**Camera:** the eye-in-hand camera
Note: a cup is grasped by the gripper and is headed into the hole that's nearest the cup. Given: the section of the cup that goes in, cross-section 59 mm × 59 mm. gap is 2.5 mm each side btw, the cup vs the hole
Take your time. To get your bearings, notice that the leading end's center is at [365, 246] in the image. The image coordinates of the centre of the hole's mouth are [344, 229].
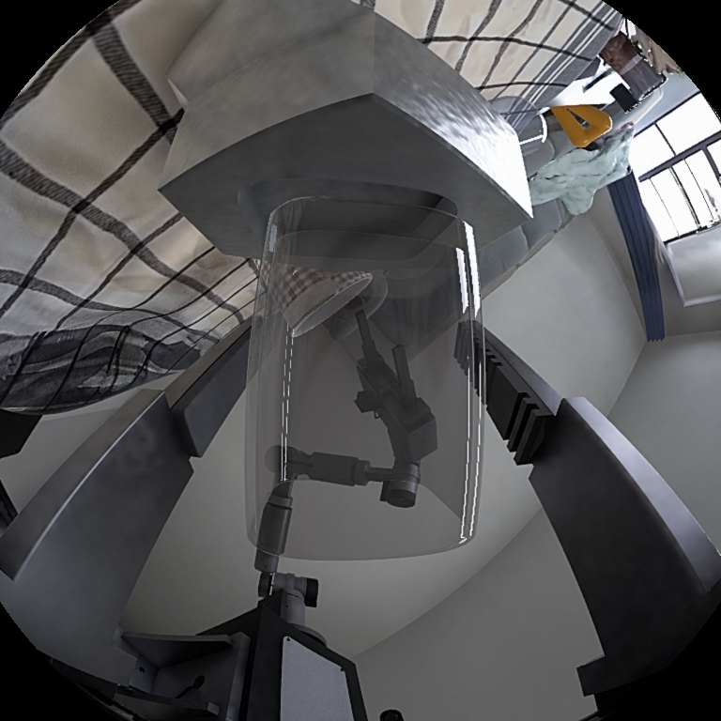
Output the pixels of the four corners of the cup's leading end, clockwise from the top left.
[265, 192], [484, 216], [421, 282], [289, 273]

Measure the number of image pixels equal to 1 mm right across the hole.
3.0

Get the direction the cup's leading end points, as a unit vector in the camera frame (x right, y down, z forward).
[0.03, -1.00, 0.09]

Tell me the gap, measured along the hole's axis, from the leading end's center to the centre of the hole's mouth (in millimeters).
6.3

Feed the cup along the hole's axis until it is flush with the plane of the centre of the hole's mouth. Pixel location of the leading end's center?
[366, 229]

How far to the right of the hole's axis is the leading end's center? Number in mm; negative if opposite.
+7.5

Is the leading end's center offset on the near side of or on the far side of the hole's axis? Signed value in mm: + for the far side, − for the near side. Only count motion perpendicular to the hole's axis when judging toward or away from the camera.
-1.1

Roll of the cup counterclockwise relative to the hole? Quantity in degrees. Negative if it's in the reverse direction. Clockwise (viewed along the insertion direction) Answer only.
+1

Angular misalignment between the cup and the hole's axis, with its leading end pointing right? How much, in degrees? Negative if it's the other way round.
0

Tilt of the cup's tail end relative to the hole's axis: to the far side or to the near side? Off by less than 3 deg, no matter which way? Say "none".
near side

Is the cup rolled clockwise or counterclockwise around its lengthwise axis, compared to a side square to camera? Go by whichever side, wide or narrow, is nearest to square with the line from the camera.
clockwise
